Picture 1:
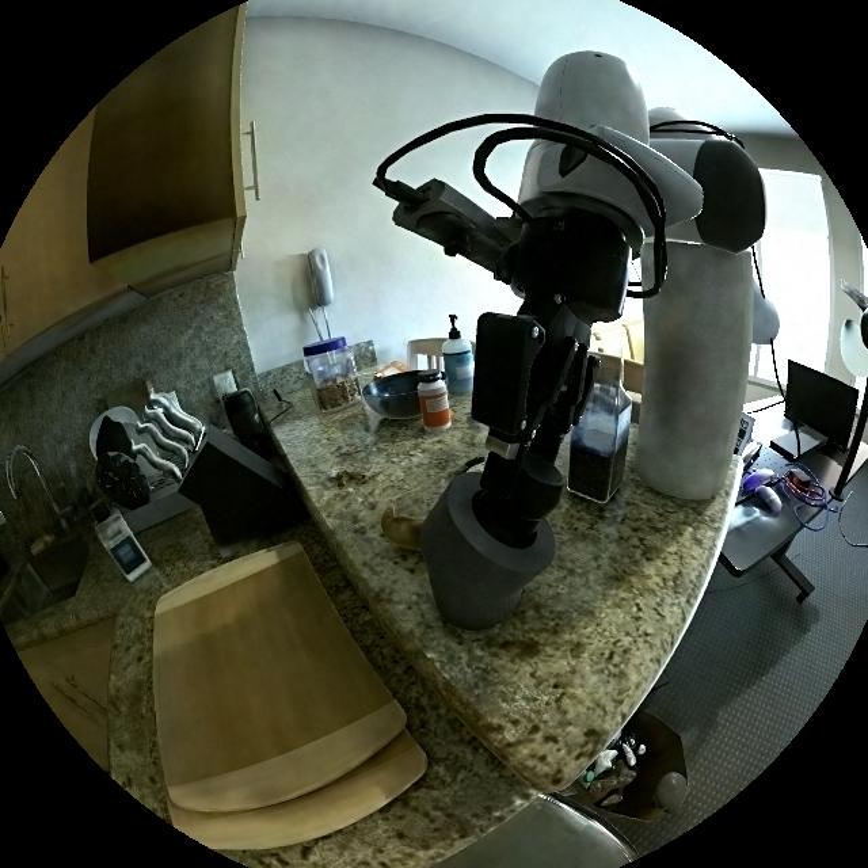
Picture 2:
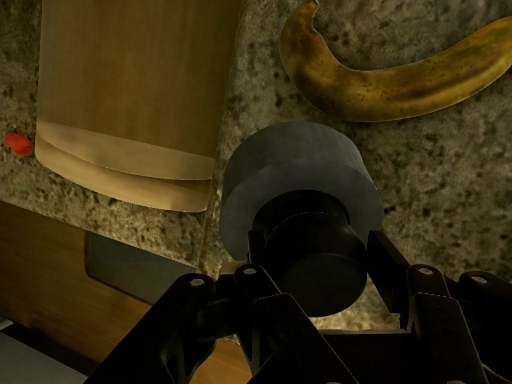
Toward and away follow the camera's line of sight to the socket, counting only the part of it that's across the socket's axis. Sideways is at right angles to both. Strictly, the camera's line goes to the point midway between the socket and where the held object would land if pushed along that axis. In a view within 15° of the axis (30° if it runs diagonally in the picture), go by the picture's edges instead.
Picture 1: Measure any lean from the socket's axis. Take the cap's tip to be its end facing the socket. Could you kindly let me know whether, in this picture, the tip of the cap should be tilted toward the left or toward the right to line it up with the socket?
The tip should be tilted toward the left.
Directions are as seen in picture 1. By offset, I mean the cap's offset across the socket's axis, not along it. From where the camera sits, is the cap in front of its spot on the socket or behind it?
behind
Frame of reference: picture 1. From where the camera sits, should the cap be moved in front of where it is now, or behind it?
in front
